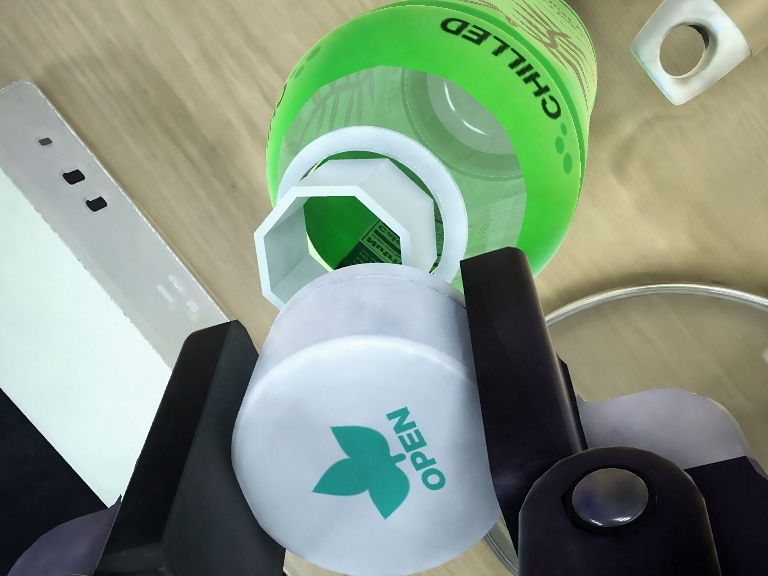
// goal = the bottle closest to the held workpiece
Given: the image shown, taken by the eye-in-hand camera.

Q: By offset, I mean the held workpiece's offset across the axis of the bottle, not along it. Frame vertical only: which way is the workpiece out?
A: Toward the bottom
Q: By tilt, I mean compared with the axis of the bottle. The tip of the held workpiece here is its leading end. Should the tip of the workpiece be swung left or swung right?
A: It should be swung right.
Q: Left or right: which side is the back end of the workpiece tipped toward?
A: Right
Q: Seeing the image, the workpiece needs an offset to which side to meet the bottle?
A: The left
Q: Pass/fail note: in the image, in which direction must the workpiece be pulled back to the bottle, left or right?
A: Left
